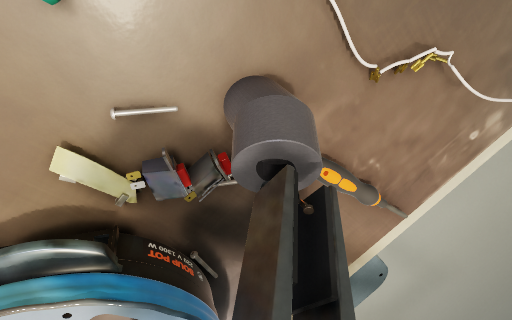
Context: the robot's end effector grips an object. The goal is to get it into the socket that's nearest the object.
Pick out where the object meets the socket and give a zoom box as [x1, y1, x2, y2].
[220, 130, 320, 230]
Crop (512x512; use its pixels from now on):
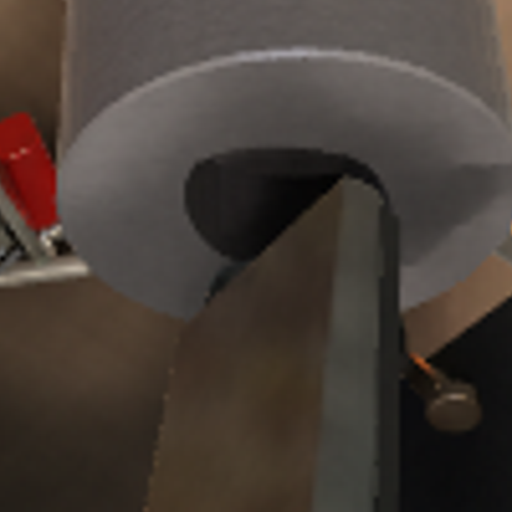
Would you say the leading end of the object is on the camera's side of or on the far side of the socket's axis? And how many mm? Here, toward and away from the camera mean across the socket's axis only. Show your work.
Leading end at x=306, y=328, socket at x=289, y=210
Gap along the axis ≈ 12.6 mm
Pushed straight in, it lands at x=300, y=231
Its miss has a component of 21.5 px away from the camera
Scale that way ≈ 5.32 px/mm
Offset = 21.5 / 5.32 = 4.0 mm
Answer: Far side, 4.0 mm
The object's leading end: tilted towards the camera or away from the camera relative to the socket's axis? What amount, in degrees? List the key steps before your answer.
Leading end at x=306, y=328
10 mm back along its center line: x=304, y=401
If it were straight, that would be at x=311, y=411
The difference has a component of 8.9 px towards the camera
At about 4.84 px/mm, that's 8.9 / 4.84 = 1.8 mm
Its tail end leans asin(1.8 / 10) = 10° that way, so its leading end points away from the camera
Answer: Away, 10°
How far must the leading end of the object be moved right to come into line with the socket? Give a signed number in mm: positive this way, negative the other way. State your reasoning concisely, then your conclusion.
Leading end at x=306, y=328, socket at x=289, y=210
Gap along the axis ≈ 12.6 mm
Pushed straight in, it lands at x=300, y=231
Its miss has a component of 9.9 px right
Scale that way ≈ 9.1 px/mm
Offset = 9.9 / 9.1 = 1.1 mm
Answer: -1.1
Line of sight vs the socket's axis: 54°
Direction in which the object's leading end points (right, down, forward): [0.08, -0.66, 0.75]
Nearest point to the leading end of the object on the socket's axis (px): x=294, y=308
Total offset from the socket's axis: 4.2 mm
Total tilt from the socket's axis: 11°
